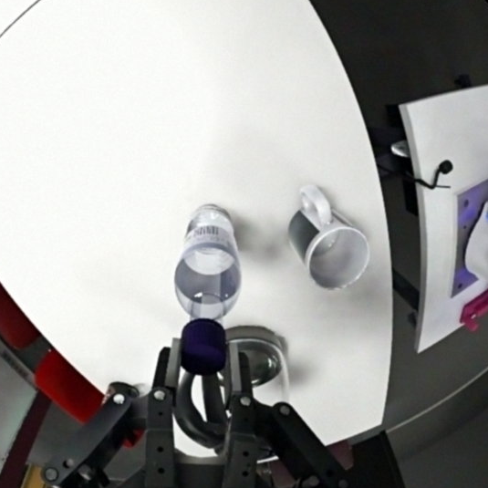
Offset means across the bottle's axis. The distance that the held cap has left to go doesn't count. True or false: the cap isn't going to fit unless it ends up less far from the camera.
False
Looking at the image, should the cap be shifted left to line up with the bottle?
No
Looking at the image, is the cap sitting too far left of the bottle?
Yes
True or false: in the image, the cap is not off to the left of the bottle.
False
